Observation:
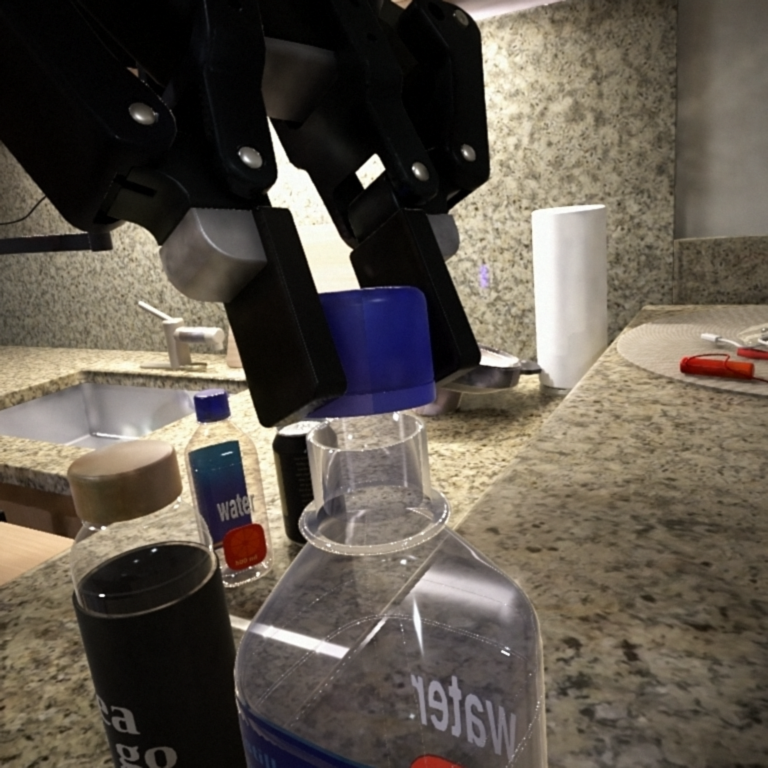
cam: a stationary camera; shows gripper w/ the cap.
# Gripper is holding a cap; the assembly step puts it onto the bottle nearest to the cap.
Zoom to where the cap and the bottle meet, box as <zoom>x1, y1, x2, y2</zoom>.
<zoom>240, 270, 490, 520</zoom>
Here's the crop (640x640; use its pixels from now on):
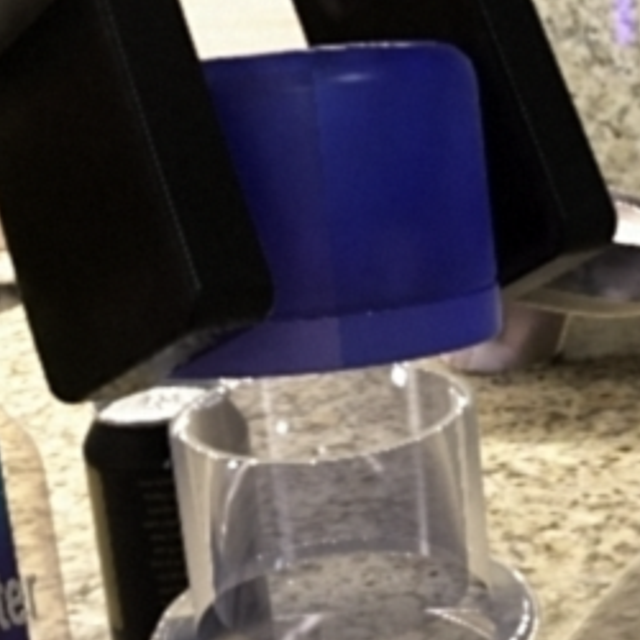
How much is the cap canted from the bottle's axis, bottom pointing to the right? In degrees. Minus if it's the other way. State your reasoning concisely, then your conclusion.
Bottom at [313, 347]
20 mm back along its center line: [289, 99]
If it were straight, that would be at [286, 103]
The difference has a component of 3.8 px to the right
At about 12.72 px/mm, that's 3.8 / 12.72 = 0.3 mm
Its back end leans asin(0.3 / 20) = 1° that way, so its bottom points to the left
Answer: -1
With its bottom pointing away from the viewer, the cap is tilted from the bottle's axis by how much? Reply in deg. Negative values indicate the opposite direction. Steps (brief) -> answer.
If it were straight, the cap would be seen about 73° from end-on
It's seen about 83° from end-on
Its back end leans 83 - 73 = 10° away from the viewer, so its bottom points toward the viewer
Answer: -10
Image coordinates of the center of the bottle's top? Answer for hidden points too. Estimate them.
[322, 409]
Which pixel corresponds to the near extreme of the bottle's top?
[328, 465]
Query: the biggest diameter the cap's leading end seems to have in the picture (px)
381
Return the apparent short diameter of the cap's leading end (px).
49
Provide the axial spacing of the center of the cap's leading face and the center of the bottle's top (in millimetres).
5.4
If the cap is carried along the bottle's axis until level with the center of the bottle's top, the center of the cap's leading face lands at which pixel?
[320, 411]
